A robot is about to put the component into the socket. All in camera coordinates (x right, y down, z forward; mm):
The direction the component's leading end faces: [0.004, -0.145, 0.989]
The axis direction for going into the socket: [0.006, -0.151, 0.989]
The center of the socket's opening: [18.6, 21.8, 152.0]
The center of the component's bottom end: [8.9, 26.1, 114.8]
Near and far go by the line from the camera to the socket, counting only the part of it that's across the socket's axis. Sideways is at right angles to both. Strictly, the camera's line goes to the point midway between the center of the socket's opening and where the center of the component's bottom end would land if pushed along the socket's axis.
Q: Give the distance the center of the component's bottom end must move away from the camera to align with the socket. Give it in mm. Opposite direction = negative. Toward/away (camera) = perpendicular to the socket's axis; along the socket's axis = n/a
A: +3.9

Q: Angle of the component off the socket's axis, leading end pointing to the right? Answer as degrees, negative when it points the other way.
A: 0

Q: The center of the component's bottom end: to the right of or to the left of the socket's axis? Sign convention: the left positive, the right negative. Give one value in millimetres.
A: +8.7
